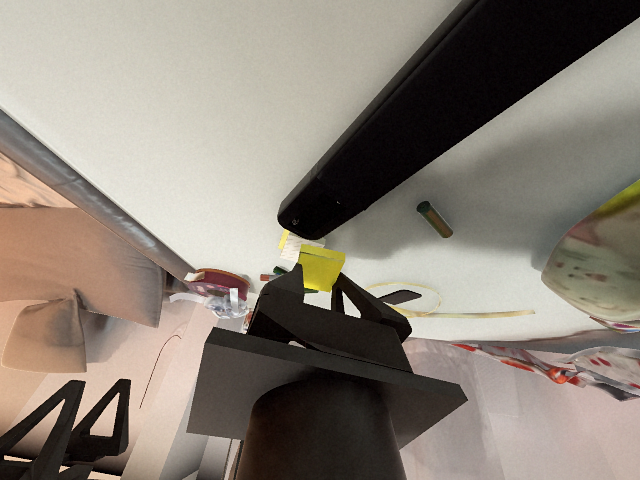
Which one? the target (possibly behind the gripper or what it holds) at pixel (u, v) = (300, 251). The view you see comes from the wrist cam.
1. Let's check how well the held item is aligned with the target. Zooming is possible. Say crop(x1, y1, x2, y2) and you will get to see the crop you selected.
crop(250, 170, 440, 360)
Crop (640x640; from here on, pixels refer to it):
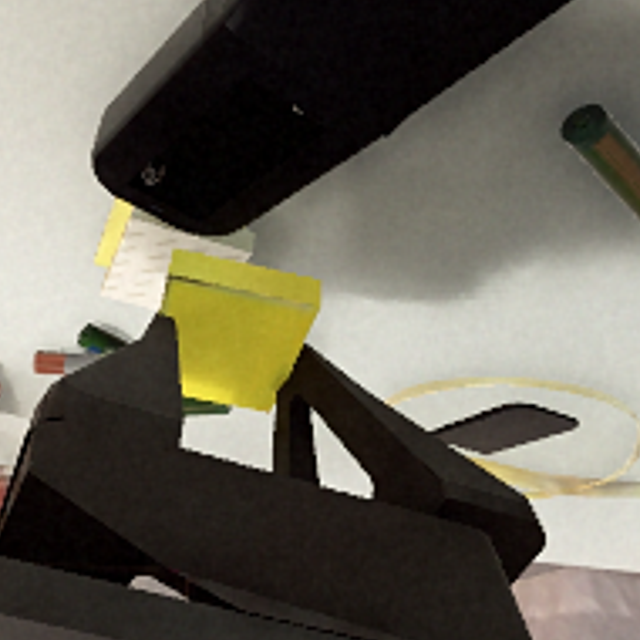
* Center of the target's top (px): (170, 276)
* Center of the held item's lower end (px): (227, 324)
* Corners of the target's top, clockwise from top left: (131, 217), (251, 252), (201, 322), (100, 296)
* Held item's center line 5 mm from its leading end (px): (225, 339)
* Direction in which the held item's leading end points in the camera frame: [0.10, -0.69, 0.71]
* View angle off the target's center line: 60 degrees
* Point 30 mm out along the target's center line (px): (153, 365)
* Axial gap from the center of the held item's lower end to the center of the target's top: 27 mm
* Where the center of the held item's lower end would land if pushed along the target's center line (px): (238, 239)
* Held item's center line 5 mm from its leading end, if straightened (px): (225, 341)
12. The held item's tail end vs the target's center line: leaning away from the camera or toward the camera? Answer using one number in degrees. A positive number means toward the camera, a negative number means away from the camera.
11
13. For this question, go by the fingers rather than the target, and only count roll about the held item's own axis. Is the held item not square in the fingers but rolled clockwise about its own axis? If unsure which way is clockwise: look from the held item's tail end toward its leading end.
No
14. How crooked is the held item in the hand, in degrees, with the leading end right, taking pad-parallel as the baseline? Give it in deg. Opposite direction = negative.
0
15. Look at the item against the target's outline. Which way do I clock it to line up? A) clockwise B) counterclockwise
A
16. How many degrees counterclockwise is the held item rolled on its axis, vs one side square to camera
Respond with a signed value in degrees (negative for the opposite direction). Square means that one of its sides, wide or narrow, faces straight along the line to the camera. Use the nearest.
-7
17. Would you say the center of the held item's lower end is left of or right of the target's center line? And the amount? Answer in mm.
Right, 18 mm
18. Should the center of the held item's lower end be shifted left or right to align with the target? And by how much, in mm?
Left, 18 mm
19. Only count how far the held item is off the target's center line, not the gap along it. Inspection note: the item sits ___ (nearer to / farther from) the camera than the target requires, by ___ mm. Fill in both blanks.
Nearer to, 26 mm
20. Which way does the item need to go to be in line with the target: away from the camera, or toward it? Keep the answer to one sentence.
It needs to go away from the camera.
